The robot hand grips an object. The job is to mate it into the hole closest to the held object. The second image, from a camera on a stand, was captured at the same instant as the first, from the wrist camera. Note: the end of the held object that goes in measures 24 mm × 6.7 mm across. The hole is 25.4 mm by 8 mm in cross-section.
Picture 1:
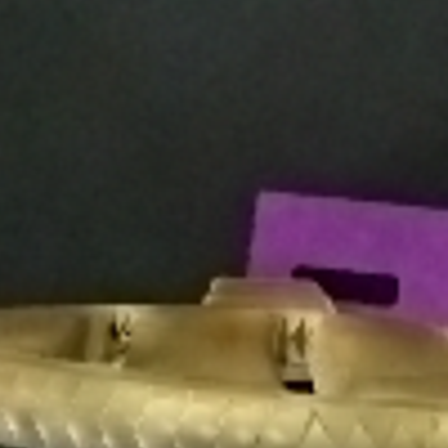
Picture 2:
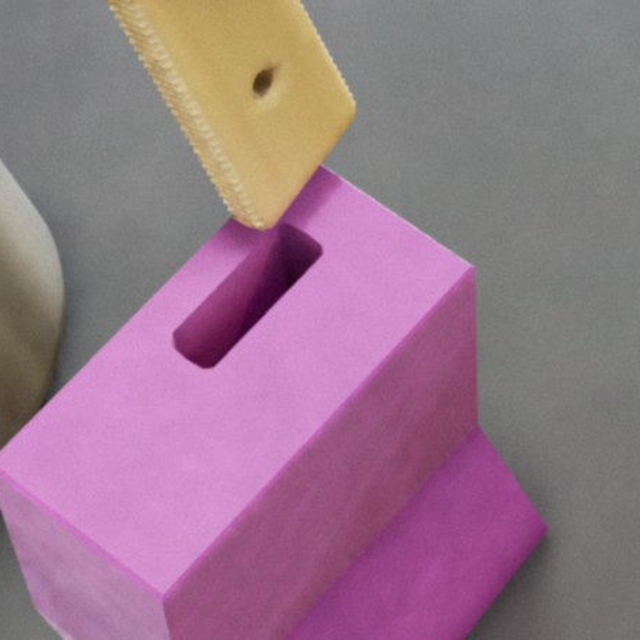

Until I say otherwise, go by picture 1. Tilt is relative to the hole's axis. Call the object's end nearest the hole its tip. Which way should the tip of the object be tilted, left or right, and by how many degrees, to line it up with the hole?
Right, 5 degrees

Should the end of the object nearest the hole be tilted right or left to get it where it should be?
right

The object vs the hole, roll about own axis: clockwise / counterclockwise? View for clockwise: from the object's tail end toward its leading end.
counterclockwise

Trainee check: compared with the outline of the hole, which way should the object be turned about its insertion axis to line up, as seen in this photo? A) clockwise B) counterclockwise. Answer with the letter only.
A

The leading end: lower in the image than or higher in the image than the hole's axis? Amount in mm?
lower, 3 mm

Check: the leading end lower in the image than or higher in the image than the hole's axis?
lower

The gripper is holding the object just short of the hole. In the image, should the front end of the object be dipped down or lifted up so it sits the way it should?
down

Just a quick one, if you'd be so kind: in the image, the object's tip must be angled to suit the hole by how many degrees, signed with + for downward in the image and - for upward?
+16°
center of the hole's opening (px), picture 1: [344, 287]
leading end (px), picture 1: [264, 291]
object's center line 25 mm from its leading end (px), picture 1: [267, 293]
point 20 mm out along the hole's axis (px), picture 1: [342, 263]
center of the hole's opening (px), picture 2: [246, 295]
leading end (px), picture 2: [301, 170]
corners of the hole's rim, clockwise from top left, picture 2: [284, 217], [328, 248], [207, 374], [163, 342]
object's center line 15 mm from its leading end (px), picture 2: [264, 104]
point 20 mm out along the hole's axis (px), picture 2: [234, 216]
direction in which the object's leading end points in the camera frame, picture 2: [0.35, 0.53, 0.77]
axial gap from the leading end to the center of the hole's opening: 6 mm
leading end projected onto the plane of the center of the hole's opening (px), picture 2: [303, 192]
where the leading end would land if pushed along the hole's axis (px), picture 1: [266, 298]
